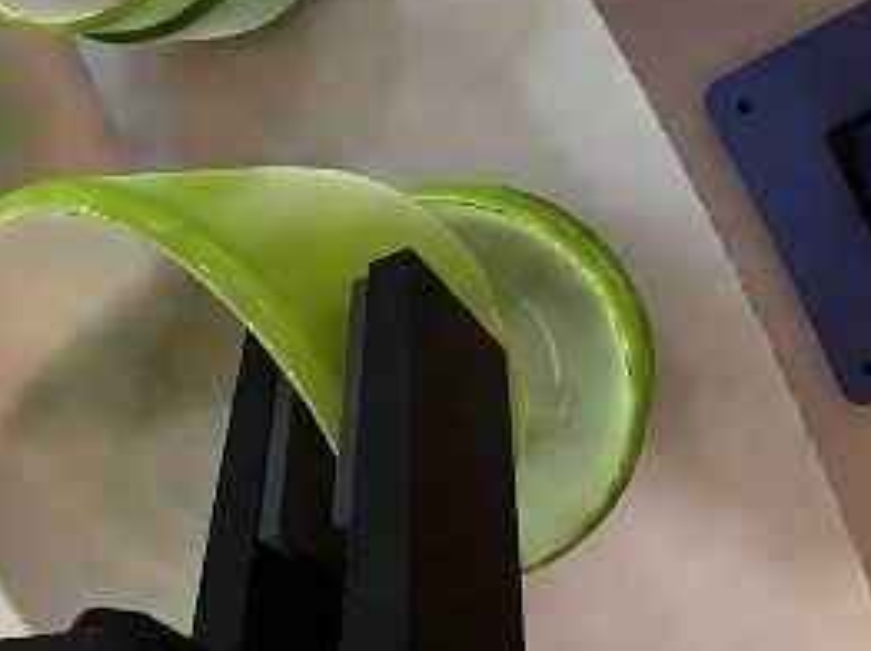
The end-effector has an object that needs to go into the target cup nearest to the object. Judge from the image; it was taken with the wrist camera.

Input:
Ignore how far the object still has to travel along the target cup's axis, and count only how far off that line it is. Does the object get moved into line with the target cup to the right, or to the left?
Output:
right
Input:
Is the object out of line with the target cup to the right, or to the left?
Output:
left
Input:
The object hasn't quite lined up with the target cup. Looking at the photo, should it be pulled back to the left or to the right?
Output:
It should be pulled back to the right.
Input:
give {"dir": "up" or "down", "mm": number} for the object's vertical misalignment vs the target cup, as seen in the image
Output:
{"dir": "up", "mm": 15.5}
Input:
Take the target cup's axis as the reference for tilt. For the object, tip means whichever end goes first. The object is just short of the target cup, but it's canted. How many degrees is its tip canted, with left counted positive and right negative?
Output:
-11°
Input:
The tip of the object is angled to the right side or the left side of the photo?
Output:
It is angled to the right side.
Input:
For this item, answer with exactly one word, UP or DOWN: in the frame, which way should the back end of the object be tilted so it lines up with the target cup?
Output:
UP
